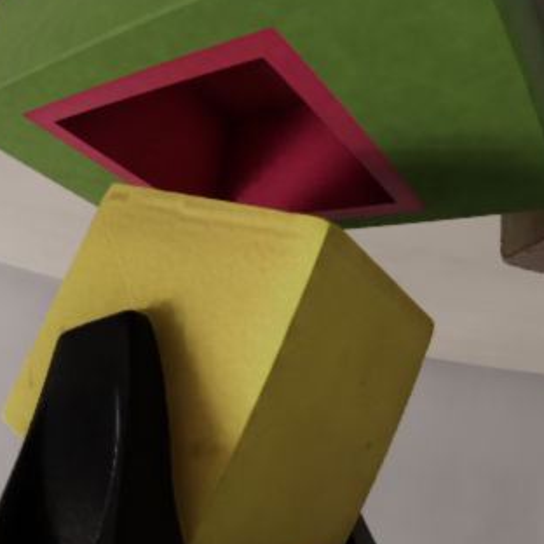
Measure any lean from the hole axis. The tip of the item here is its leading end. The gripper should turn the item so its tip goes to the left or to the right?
So the tip goes to the left.
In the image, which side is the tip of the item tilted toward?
Right
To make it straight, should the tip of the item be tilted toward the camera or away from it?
The tip should be tilted 7° away from the camera.
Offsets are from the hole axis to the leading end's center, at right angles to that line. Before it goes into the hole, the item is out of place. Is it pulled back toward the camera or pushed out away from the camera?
Pushed out
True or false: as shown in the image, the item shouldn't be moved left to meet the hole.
False
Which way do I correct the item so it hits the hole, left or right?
left
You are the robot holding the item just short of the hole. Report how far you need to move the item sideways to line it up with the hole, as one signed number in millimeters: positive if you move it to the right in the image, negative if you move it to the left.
-16.0 mm
